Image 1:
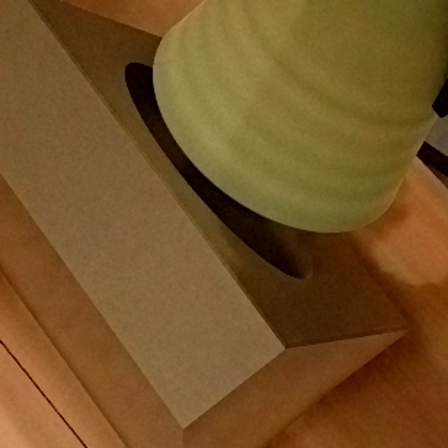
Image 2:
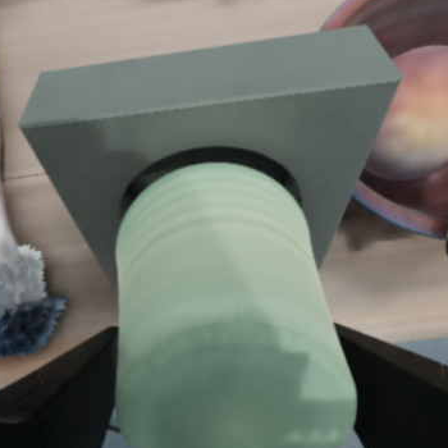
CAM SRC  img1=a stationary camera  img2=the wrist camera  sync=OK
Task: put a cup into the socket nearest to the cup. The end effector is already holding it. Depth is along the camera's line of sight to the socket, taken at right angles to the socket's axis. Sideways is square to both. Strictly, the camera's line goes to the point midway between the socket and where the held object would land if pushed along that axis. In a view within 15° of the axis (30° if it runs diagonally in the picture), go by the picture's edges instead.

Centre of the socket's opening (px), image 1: [221, 169]
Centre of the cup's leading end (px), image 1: [277, 120]
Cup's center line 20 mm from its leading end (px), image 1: [315, 72]
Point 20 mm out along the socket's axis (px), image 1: [274, 123]
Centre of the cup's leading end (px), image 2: [211, 259]
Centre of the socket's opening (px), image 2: [208, 220]
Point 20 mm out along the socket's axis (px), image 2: [211, 257]
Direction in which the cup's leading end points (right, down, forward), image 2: [0.04, -0.47, 0.88]
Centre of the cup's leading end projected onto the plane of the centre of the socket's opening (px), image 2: [208, 220]
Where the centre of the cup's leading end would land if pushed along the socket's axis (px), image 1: [220, 169]

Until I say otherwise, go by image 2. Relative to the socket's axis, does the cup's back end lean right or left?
Right

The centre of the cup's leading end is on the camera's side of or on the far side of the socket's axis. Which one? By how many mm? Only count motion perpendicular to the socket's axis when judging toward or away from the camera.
0.5 mm to the camera's side

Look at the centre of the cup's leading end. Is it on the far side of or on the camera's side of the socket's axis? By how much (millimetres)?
0.5 mm to the camera's side

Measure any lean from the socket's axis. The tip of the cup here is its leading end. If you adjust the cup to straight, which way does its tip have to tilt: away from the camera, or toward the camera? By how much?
Toward the camera, 28 degrees

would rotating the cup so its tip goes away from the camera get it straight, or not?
no
